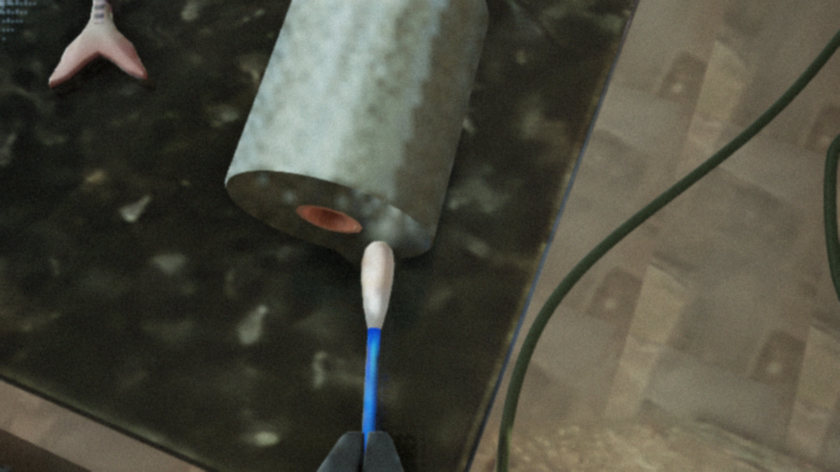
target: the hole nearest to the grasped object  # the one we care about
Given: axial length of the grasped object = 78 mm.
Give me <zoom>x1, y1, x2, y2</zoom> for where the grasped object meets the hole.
<zoom>200, 170, 490, 460</zoom>
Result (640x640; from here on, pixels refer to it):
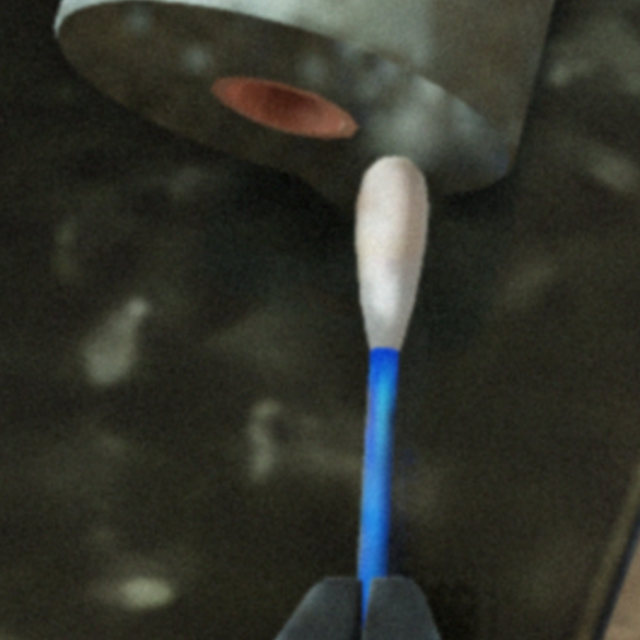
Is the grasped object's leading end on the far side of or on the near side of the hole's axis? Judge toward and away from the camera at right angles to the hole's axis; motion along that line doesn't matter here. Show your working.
Leading end at (395, 159), hole at (284, 108)
Gap along the axis ≈ 0.7 mm
Pushed straight in, it lands at (397, 150)
Its miss has a component of 8.8 px to the far side
Scale that way ≈ 3.62 px/mm
Offset = 8.8 / 3.62 = 2.4 mm
Answer: far side
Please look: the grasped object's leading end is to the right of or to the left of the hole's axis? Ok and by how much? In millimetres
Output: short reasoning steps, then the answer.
Leading end at (395, 159), hole at (284, 108)
Gap along the axis ≈ 0.7 mm
Pushed straight in, it lands at (397, 150)
Its miss has a component of 120.0 px right
Scale that way ≈ 12.15 px/mm
Offset = 120.0 / 12.15 = 9.9 mm
Answer: right, 9.9 mm
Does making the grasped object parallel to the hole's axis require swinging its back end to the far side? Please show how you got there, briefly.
If it were straight, the grasped object would be seen about 73° from end-on
It's seen about 67° from end-on
Its back end leans 73 - 67 = 6° to the near side, so its leading end points to the far side
Answer: yes
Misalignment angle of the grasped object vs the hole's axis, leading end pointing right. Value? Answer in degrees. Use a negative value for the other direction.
-11
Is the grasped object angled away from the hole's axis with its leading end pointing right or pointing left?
left
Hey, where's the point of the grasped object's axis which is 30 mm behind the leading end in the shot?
(376, 524)
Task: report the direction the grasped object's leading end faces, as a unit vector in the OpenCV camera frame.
[0.02, -0.92, 0.40]
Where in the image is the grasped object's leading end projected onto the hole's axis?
(282, 116)
